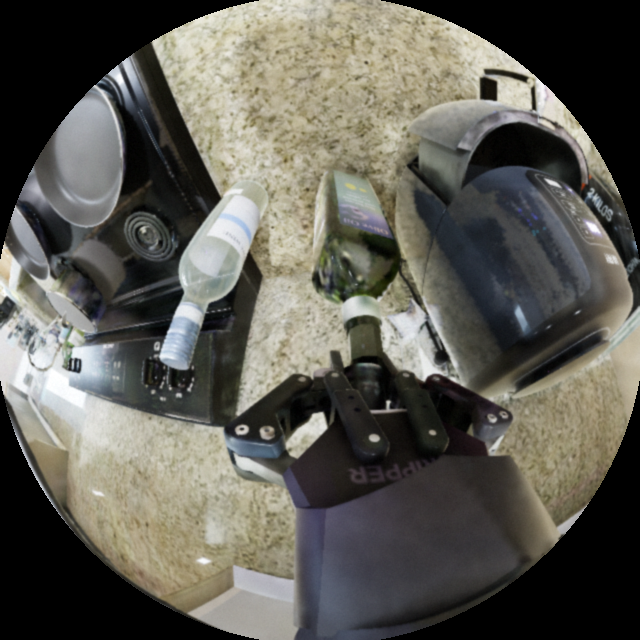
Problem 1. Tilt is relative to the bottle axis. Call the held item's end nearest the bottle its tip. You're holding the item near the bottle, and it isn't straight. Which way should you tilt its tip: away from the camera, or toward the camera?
toward

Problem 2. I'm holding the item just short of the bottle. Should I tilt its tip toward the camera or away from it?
Toward the camera.

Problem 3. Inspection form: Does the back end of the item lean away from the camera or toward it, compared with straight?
The back end leans 3° toward the camera.

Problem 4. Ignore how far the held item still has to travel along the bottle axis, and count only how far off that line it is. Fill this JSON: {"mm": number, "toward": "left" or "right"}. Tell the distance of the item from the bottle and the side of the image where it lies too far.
{"mm": 4.7, "toward": "left"}

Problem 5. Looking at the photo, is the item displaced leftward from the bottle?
Yes

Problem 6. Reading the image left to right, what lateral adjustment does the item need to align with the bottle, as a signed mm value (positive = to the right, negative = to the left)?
+4.7 mm
